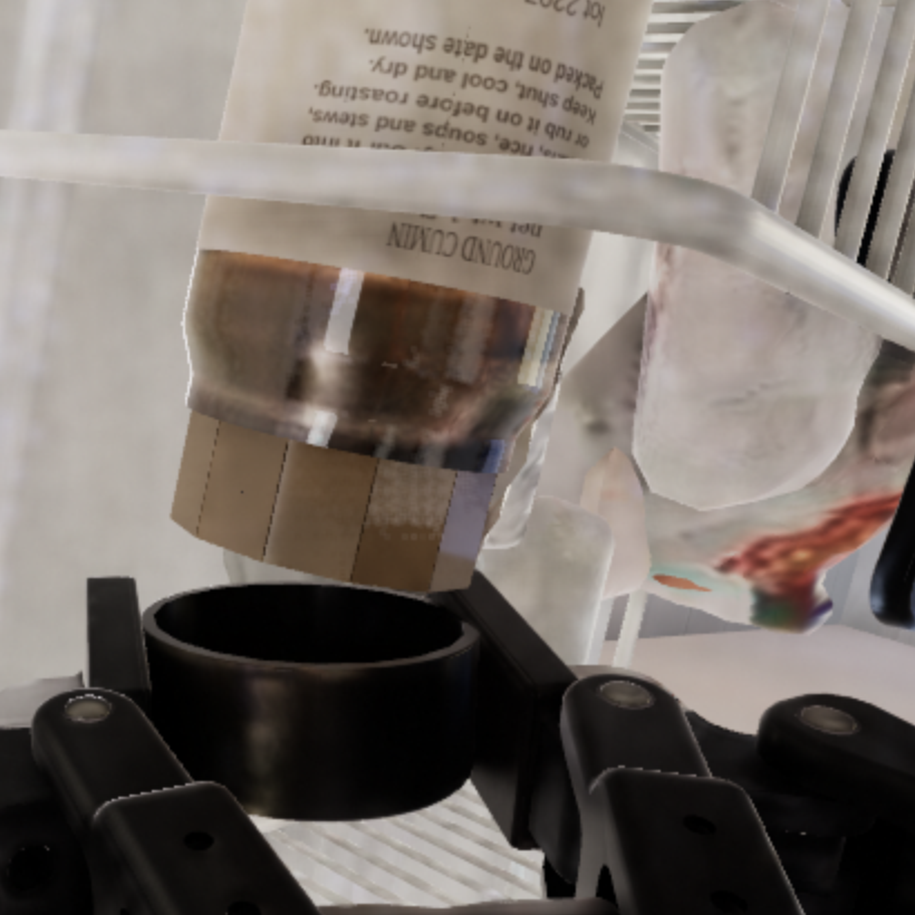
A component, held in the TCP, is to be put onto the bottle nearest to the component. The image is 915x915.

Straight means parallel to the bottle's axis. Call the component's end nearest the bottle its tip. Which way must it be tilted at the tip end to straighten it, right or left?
right
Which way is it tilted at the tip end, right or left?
left
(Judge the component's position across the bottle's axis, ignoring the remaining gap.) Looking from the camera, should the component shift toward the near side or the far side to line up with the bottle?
Near side
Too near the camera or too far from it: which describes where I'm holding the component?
Too far from it.
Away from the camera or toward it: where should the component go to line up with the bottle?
Toward it
